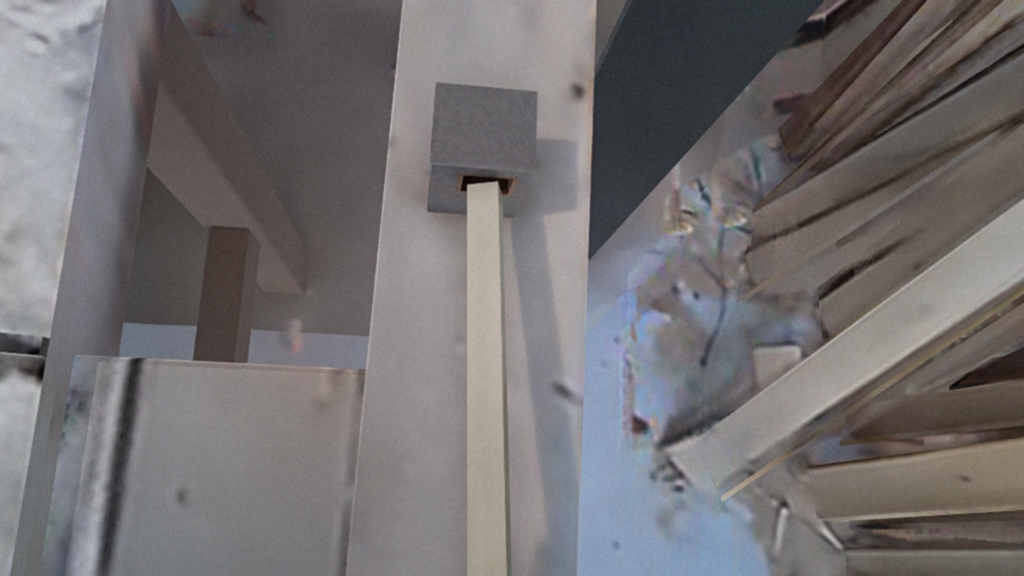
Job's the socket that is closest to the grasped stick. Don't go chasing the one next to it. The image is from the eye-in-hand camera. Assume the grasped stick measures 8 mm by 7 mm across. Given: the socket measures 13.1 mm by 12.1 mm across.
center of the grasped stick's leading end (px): [484, 190]
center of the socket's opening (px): [486, 185]
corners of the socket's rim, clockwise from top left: [463, 175], [513, 179], [507, 194], [460, 190]
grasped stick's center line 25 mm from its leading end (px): [486, 276]
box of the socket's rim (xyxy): [460, 175, 513, 194]
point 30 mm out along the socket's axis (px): [481, 295]
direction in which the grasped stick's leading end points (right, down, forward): [-0.03, -0.90, 0.44]
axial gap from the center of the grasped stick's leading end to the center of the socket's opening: 3 mm
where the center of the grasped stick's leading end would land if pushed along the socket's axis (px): [485, 178]
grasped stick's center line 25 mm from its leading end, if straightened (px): [480, 284]
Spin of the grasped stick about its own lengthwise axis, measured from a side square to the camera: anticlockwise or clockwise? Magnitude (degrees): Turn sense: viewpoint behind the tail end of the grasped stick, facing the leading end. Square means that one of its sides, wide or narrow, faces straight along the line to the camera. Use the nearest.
anticlockwise, 10 deg
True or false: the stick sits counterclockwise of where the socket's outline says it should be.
True.
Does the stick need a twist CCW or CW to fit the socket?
It needs a 16° twist CW.
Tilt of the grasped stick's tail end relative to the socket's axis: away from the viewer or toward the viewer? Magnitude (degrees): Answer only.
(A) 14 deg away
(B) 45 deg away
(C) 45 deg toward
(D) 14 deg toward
D
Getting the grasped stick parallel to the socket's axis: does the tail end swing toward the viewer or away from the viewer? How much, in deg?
away, 14 deg
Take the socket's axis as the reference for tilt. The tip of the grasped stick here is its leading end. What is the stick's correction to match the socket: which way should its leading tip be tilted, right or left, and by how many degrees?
Right, 3 degrees
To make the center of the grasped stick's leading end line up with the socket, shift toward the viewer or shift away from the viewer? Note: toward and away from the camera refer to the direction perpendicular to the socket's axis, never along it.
away
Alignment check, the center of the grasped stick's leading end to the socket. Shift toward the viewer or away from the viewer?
away
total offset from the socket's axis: 5 mm
